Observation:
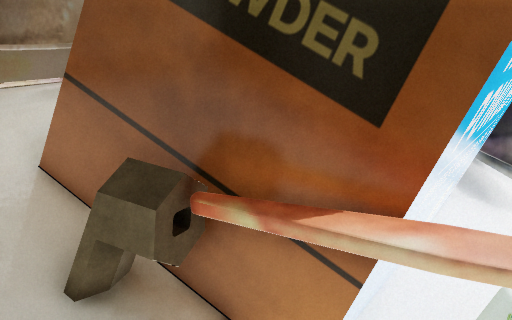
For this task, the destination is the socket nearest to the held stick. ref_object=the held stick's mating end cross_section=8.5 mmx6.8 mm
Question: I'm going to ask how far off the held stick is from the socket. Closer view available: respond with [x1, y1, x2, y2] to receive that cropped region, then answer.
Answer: [130, 130, 270, 270]
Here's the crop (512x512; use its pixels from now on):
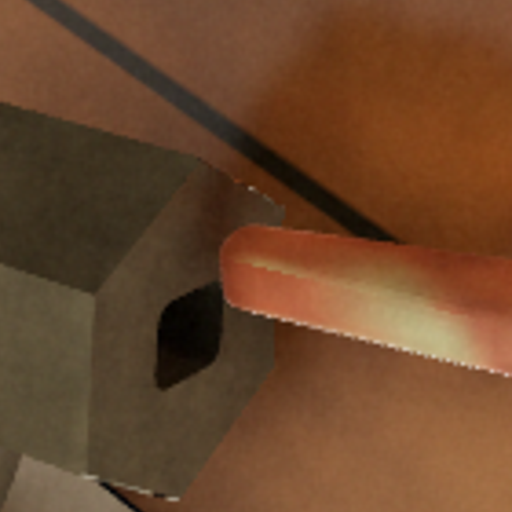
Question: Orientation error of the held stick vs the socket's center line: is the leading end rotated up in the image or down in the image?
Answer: down
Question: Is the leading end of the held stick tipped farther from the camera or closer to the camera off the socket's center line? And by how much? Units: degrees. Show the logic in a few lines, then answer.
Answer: Leading end at [226, 263]
20 mm back along its center line: [425, 300]
If it were straight, that would be at [409, 318]
The difference has a component of 11.3 px farther from the camera
At about 4.82 px/mm, that's 11.3 / 4.82 = 2.3 mm
Its rear end leans asin(2.3 / 20) = 7° that way, so its leading end points closer to the camera
Answer: closer, 7°
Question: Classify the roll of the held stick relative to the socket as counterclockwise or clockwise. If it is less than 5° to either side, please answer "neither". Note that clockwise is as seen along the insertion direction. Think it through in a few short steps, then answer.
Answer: Across its leading end, its midline runs from [223, 232] to [229, 292]
Matched to the socket, that would run from [227, 228] to [225, 296]
So it's rolled about 15° counterclockwise
Answer: counterclockwise
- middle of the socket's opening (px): [190, 334]
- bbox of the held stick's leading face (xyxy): [211, 223, 241, 302]
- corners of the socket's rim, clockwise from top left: [158, 307], [225, 275], [219, 360], [153, 396]
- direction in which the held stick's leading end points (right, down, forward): [-0.94, -0.15, 0.32]
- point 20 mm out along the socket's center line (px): [370, 393]
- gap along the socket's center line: 2.3 mm
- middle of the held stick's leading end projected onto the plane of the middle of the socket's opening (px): [206, 256]
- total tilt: 9°
